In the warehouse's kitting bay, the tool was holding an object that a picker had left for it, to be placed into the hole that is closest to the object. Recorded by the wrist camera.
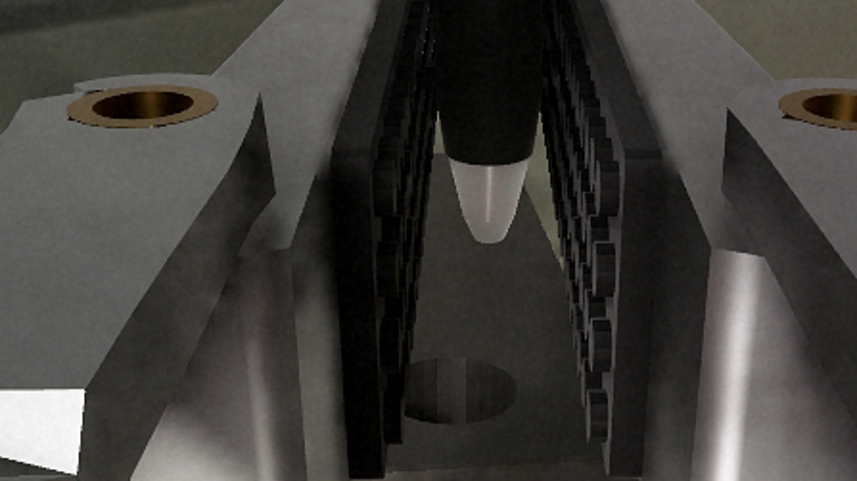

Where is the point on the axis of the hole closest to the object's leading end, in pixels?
(452, 229)
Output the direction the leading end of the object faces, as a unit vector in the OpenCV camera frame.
[-0.01, 0.90, 0.43]
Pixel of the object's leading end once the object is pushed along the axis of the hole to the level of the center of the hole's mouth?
(485, 400)
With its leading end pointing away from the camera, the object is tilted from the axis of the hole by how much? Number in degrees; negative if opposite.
0
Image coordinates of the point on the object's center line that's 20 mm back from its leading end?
(488, 61)
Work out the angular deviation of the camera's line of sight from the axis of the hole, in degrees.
61°
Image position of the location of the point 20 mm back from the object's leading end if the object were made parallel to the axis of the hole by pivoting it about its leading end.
(492, 61)
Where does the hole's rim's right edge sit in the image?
(518, 390)
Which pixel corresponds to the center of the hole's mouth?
(451, 389)
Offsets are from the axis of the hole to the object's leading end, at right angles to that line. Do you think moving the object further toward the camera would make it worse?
Yes
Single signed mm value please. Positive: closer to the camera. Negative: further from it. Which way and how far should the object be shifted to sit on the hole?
-2.6
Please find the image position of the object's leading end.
(489, 238)
